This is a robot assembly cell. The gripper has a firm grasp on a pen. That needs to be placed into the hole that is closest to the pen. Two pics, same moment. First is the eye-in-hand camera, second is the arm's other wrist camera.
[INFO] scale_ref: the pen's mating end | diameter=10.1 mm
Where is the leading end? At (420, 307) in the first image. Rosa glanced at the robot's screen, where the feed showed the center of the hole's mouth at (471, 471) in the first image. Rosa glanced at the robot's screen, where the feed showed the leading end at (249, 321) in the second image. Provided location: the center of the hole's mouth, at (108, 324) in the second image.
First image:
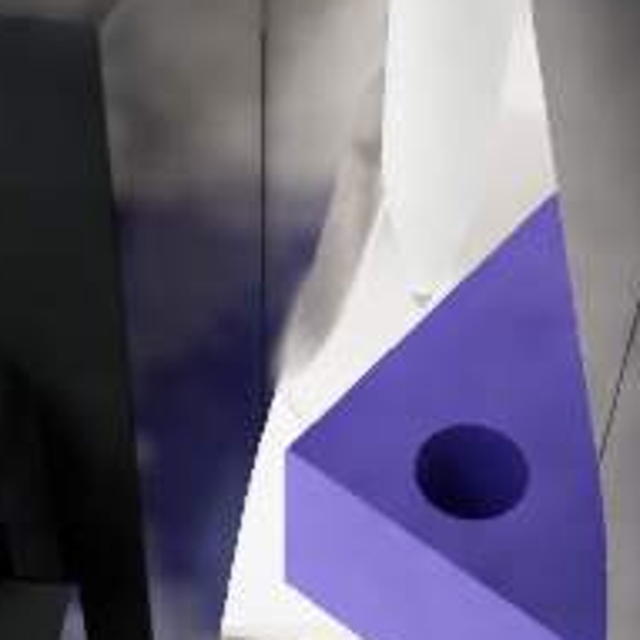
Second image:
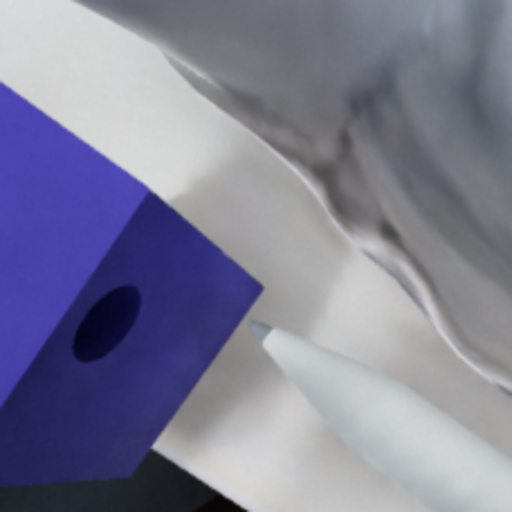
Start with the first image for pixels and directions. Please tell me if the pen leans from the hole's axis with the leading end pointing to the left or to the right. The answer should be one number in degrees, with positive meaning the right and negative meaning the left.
0
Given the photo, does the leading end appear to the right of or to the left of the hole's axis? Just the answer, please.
Left
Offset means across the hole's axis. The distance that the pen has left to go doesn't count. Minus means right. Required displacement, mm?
-7 mm
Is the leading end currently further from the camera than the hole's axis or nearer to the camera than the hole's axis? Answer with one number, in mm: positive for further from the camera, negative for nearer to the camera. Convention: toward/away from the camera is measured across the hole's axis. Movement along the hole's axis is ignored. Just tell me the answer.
9
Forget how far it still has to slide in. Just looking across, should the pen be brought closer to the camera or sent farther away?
closer
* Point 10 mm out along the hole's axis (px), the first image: (480, 412)
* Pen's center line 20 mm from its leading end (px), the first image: (435, 165)
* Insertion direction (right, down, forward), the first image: [-0.06, 0.69, 0.72]
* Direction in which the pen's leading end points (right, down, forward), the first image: [-0.06, 0.69, 0.72]
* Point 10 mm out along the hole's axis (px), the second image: (165, 369)
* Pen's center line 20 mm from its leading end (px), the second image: (373, 414)
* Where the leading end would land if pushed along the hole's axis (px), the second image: (169, 262)
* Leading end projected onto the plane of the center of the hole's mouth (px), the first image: (412, 391)
